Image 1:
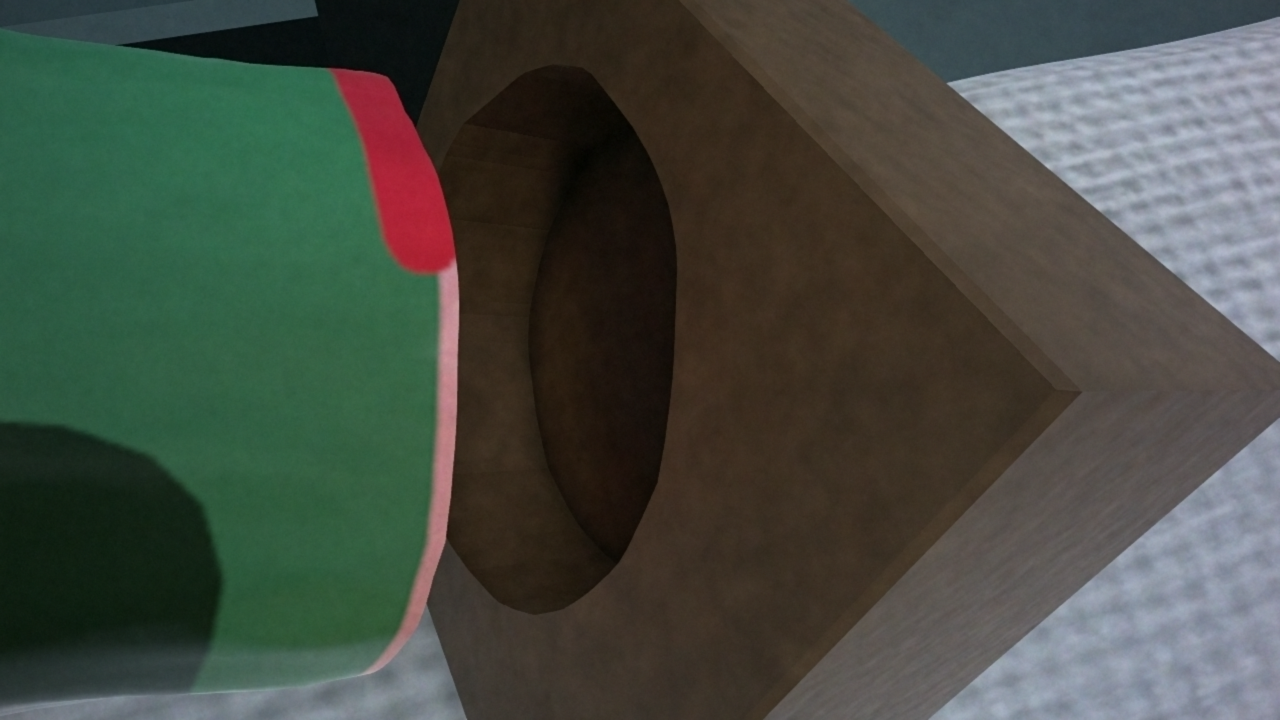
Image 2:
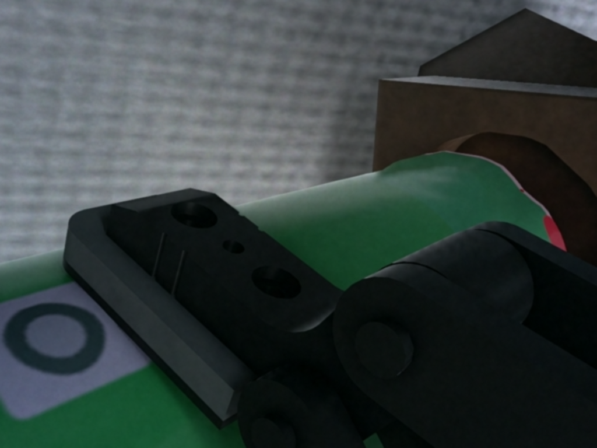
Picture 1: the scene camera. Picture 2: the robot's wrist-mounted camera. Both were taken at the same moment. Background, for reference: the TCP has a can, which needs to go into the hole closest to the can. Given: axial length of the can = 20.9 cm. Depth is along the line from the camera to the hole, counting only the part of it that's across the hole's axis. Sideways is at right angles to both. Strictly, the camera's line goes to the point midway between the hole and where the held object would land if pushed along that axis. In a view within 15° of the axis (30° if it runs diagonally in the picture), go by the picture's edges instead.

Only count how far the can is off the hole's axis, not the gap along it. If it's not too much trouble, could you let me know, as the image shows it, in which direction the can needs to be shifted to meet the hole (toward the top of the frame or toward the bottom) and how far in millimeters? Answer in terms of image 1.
Toward the top of the frame, 4.8 mm

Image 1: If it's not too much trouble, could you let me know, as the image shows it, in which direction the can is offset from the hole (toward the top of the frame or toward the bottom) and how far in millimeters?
Toward the bottom of the frame, 4.8 mm

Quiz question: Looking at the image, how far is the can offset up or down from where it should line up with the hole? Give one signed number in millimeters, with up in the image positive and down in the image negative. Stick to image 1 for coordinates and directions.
-4.8 mm
